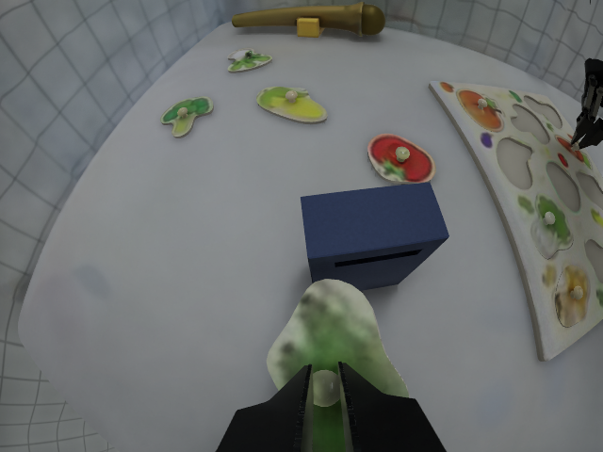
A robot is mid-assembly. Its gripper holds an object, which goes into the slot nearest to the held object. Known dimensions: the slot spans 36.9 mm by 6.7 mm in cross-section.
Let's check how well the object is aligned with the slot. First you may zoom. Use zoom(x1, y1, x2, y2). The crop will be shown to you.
zoom(130, 92, 490, 452)
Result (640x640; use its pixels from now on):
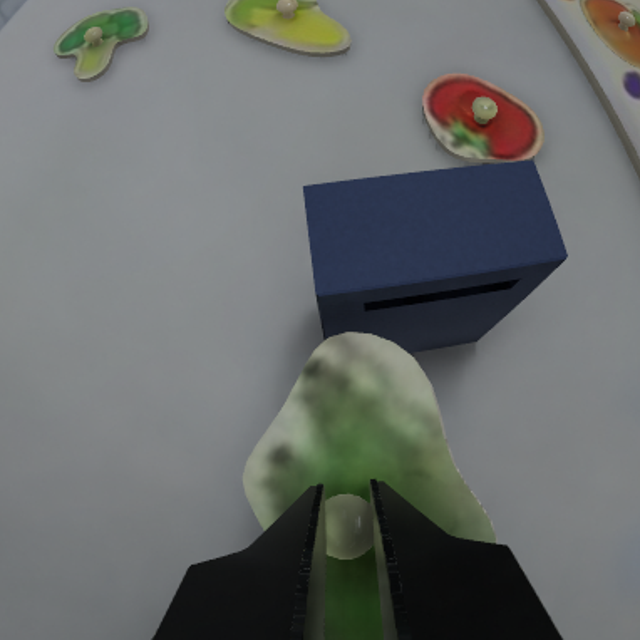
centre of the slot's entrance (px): (443, 295)
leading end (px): (341, 337)
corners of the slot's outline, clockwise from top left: (364, 302), (521, 278), (512, 288), (363, 311)
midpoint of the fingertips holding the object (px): (347, 490)
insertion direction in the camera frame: [-0.10, -0.89, 0.44]
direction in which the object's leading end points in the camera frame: [-0.09, -0.78, 0.62]
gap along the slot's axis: 0.65 cm
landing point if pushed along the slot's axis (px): (337, 308)
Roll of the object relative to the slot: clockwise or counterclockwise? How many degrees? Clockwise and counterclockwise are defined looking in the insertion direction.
24 degrees counterclockwise
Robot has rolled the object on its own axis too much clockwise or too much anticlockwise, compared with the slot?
anticlockwise
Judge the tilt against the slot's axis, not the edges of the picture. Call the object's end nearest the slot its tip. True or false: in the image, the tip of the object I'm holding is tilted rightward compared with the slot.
False
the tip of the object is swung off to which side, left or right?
left
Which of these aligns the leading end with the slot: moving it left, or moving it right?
right
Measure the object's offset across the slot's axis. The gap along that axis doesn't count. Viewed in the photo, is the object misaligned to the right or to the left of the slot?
Left
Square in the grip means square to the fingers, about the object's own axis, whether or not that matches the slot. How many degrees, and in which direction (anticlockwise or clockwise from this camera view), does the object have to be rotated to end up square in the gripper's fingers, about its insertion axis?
25°, clockwise
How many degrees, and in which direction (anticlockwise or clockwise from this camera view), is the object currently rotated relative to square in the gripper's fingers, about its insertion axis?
25°, anticlockwise
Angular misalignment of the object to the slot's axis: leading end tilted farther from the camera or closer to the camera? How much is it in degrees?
12 degrees farther
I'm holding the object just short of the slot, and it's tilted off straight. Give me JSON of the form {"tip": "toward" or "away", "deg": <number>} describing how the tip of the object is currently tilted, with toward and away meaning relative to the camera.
{"tip": "away", "deg": 12}
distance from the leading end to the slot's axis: 2.43 cm
